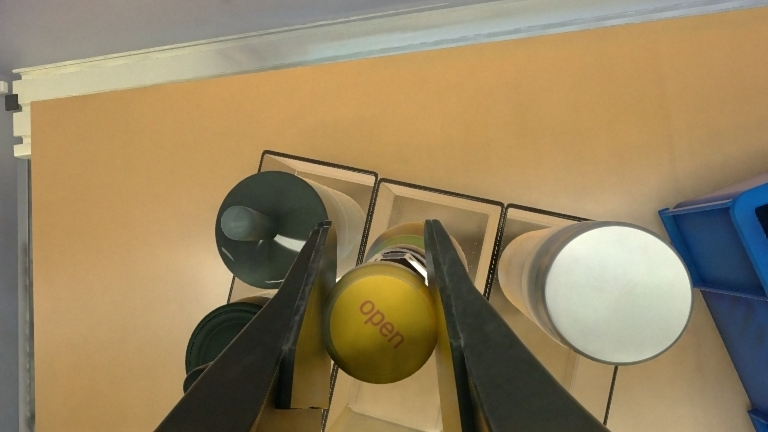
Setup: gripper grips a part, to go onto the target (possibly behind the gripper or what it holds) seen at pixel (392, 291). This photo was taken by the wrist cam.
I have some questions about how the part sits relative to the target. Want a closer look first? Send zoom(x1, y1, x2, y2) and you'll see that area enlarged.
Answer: zoom(310, 210, 480, 380)
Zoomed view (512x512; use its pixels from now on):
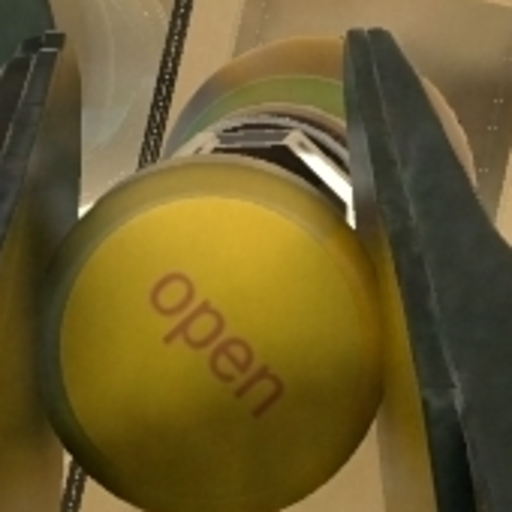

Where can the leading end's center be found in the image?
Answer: (213, 318)

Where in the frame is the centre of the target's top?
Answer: (248, 246)

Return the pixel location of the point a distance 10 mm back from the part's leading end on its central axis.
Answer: (211, 340)

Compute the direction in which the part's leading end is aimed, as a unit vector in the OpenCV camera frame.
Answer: [0.02, 0.02, 1.00]

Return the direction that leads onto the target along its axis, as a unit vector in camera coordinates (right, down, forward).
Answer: [0.14, 0.07, 0.99]

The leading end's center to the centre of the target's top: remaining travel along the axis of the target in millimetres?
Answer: Hard to tell when looking along the axis: probably 2 to 18 mm. A look from the side would help.

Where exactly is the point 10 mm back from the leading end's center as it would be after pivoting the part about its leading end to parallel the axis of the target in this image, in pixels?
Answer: (197, 334)

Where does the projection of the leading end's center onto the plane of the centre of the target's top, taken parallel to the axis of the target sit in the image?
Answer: (233, 298)

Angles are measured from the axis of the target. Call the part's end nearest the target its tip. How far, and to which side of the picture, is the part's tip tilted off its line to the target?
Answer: 7° to the left

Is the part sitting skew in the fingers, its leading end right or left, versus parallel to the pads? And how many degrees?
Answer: 0 deg

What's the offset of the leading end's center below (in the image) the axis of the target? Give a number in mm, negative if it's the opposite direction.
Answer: 5.6

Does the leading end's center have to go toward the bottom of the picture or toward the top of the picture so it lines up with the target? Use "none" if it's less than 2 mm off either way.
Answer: Up
